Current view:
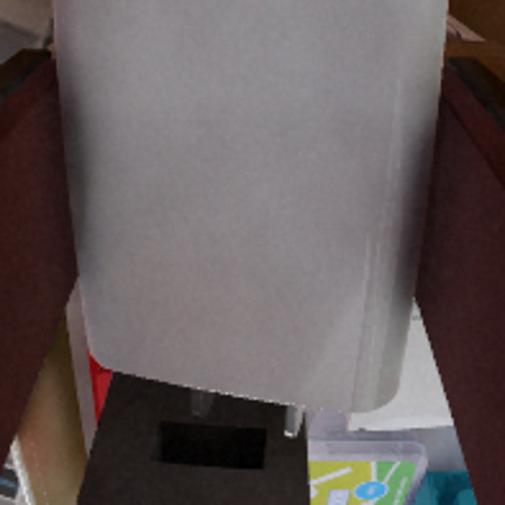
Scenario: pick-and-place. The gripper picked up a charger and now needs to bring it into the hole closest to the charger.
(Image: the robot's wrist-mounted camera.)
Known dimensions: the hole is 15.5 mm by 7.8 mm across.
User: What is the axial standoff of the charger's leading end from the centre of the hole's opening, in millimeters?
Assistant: 3 mm

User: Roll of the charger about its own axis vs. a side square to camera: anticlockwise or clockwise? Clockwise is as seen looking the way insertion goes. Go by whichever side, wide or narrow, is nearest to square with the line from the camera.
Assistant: clockwise

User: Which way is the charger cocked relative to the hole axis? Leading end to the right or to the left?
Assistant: right

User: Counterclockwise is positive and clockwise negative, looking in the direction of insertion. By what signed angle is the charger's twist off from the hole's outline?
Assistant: -14.6°

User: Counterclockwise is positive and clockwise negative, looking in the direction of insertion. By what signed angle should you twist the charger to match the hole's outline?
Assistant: +14.6°

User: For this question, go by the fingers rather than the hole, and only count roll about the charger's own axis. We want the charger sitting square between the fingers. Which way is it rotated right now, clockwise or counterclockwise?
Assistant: Right now it's rotated clockwise, by 15.1°.

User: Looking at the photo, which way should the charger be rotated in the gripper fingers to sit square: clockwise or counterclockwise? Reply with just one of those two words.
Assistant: counterclockwise

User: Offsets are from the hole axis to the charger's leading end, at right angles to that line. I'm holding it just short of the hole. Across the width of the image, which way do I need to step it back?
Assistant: To the left.

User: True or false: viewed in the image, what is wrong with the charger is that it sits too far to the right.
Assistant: True

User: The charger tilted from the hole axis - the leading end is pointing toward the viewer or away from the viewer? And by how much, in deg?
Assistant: toward, 0.7°

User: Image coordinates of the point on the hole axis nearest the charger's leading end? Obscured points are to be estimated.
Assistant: [210, 430]

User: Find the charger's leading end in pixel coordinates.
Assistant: [248, 421]

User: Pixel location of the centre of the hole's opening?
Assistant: [209, 445]

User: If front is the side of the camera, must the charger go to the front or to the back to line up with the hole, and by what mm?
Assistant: To the front, 2 mm.

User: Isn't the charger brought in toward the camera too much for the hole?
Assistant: No

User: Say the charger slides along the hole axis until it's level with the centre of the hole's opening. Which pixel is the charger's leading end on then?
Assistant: [247, 436]
